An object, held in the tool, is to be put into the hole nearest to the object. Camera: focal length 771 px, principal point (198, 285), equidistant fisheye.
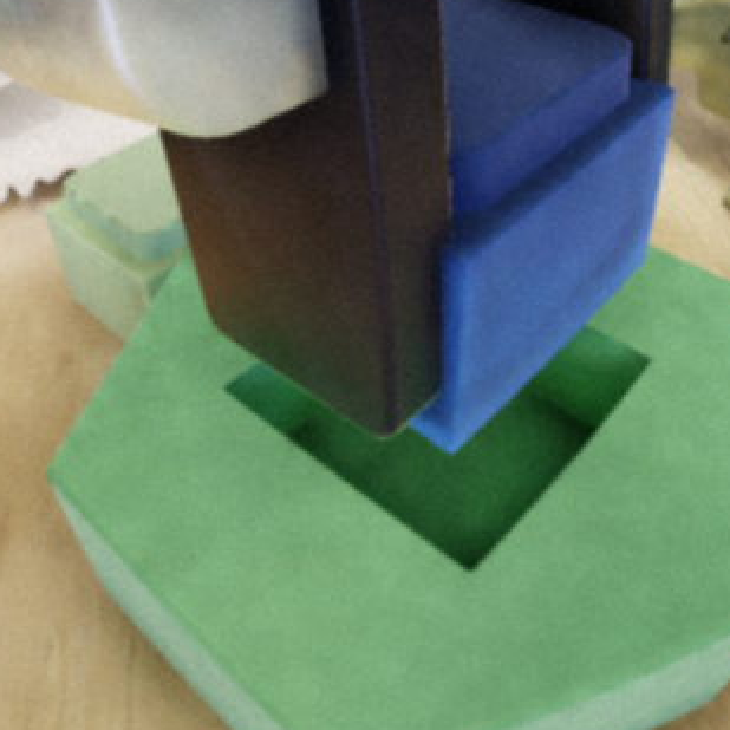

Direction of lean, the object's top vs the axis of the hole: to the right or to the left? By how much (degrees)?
0°

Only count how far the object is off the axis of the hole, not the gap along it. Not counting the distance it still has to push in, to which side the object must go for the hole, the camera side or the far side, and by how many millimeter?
To the camera side, 3.7 mm.

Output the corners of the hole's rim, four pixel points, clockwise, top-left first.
(221, 388), (421, 244), (652, 359), (469, 573)

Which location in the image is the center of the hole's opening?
(444, 376)

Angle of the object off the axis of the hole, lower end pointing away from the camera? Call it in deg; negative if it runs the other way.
2

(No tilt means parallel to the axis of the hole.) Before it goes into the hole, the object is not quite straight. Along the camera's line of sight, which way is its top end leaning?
Toward the camera

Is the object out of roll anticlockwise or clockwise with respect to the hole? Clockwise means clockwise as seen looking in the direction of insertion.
Clockwise

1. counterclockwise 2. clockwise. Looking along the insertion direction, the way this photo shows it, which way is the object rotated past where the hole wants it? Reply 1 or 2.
2

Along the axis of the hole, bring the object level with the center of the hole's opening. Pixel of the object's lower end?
(428, 351)

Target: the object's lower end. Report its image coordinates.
(430, 271)

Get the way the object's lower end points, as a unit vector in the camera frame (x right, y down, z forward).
[0.18, 0.76, 0.62]
